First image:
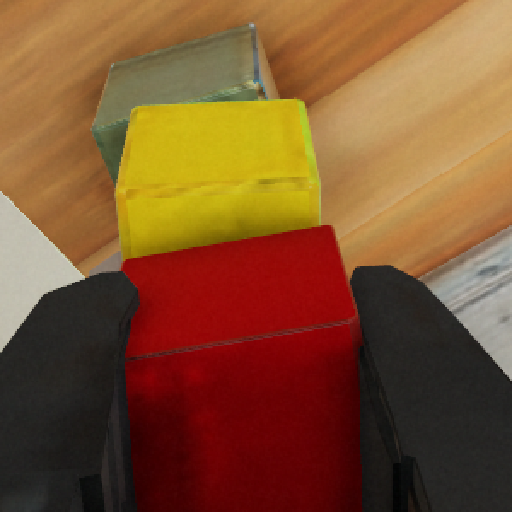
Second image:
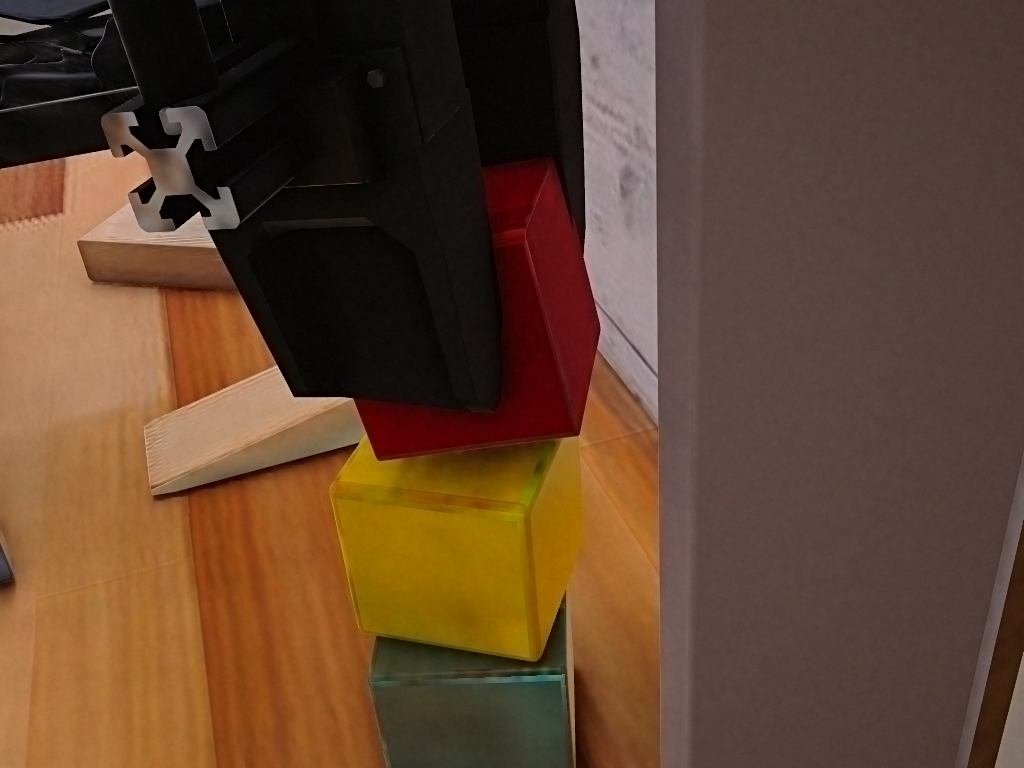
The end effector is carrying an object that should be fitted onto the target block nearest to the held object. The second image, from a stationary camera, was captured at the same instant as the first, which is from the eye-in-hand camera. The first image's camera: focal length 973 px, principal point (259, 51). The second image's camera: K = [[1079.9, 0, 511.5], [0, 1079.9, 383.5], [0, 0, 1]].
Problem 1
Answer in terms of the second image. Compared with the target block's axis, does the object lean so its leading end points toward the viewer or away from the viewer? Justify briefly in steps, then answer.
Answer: If it were straight, the object would be seen about 57° from end-on
It's seen about 62° from end-on
Its rear end leans 62 - 57 = 5° away from the viewer, so its leading end points toward the viewer
Answer: toward
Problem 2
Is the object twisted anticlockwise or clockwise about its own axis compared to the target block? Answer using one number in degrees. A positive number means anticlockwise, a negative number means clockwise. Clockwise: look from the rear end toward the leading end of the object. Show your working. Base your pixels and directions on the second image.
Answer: Across its leading end, its midline runs from (405, 406) to (591, 379)
Matched to the target block, that would run from (408, 399) to (589, 386)
So it's rolled about 7° anticlockwise
Answer: +7
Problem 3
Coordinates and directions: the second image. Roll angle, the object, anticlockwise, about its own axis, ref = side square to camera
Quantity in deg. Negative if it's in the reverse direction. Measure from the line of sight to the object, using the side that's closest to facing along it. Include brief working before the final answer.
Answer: Across its leading end, its midline runs from (405, 406) to (591, 379)
Square to the camera, that would run from (402, 422) to (589, 363)
So it's rolled about 19° clockwise
Answer: -19
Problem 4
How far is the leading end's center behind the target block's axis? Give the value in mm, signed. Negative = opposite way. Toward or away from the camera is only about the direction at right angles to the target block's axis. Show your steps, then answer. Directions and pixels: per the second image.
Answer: The second image: leading end at (496, 393), target block at (457, 437)
The first image: leading end at (244, 333), target block at (222, 274)
Let g be the gap along the axis, d the offset away from the second image's camera, and s the offset to the right in the second image
s ≈ 6.2 mm
In the second image it looks 5.4 mm out along the axis: 0.82 g + 0.57 d - 0.01 s = 5.4
In the first image it looks 3.1 mm across the axis (right is positive): 0.91 d + 0.42 s = 3.1
Solving: g = 6.3 mm, d = 0.5 mm
Answer: +0.5
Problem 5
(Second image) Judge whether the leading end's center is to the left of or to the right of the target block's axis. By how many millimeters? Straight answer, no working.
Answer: right, 6.2 mm
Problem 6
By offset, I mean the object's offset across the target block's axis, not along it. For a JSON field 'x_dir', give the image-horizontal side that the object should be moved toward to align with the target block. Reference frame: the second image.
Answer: left
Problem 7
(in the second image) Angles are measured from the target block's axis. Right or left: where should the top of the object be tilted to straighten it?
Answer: right
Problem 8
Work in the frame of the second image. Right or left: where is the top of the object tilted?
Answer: left
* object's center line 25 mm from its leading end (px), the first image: (247, 436)
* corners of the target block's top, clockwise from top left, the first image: (113, 190), (321, 181), (323, 351), (130, 360)
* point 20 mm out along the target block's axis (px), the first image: (222, 367)
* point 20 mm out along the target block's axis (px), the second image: (441, 316)
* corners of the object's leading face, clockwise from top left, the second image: (428, 355), (601, 328), (579, 439), (377, 465)
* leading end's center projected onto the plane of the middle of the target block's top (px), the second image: (499, 430)
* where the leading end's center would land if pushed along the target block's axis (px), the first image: (243, 305)
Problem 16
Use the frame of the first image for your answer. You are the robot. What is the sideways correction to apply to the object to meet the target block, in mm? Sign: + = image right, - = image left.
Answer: -3.0 mm
